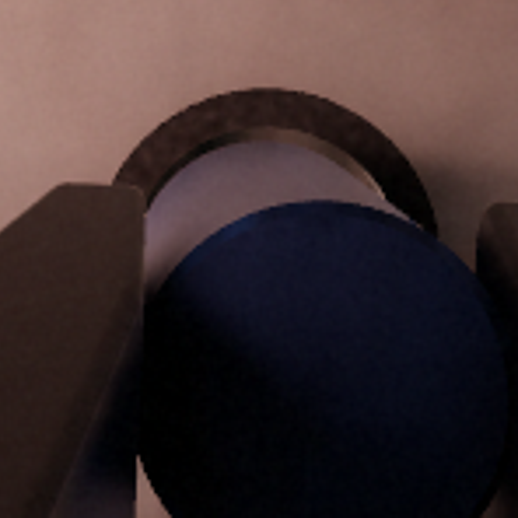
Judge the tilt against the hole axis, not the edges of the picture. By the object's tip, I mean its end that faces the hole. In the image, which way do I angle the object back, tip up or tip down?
Tip up
